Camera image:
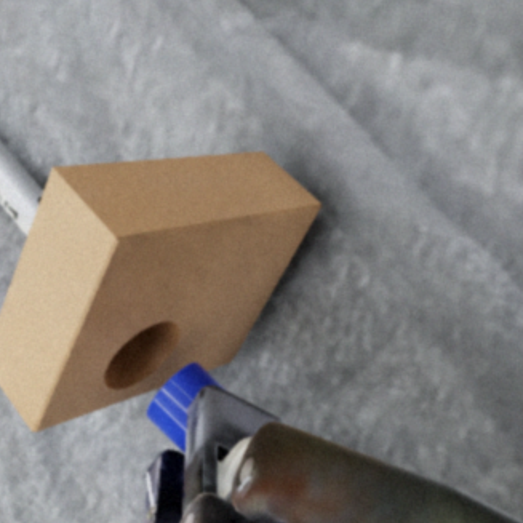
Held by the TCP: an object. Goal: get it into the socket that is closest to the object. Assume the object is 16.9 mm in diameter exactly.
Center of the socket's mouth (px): [143, 355]
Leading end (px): [172, 389]
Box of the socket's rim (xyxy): [104, 321, 180, 389]
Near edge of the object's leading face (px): [166, 381]
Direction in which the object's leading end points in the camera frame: [-0.73, -0.61, 0.30]
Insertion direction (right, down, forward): [-0.64, -0.62, 0.46]
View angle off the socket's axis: 64.2°
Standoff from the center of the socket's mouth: 7.8 mm
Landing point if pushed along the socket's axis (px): [152, 365]

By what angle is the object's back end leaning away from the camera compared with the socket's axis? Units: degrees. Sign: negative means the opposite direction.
8.2

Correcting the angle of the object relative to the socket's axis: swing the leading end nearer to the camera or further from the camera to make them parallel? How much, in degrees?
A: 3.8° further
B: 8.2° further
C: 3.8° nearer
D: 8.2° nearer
B

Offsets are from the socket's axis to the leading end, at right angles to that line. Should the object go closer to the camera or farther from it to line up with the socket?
Closer

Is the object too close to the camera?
No.

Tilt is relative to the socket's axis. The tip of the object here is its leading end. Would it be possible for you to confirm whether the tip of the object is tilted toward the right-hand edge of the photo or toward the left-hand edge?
It is tilted toward the left-hand edge.

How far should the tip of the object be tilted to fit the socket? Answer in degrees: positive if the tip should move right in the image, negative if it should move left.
+6.0°
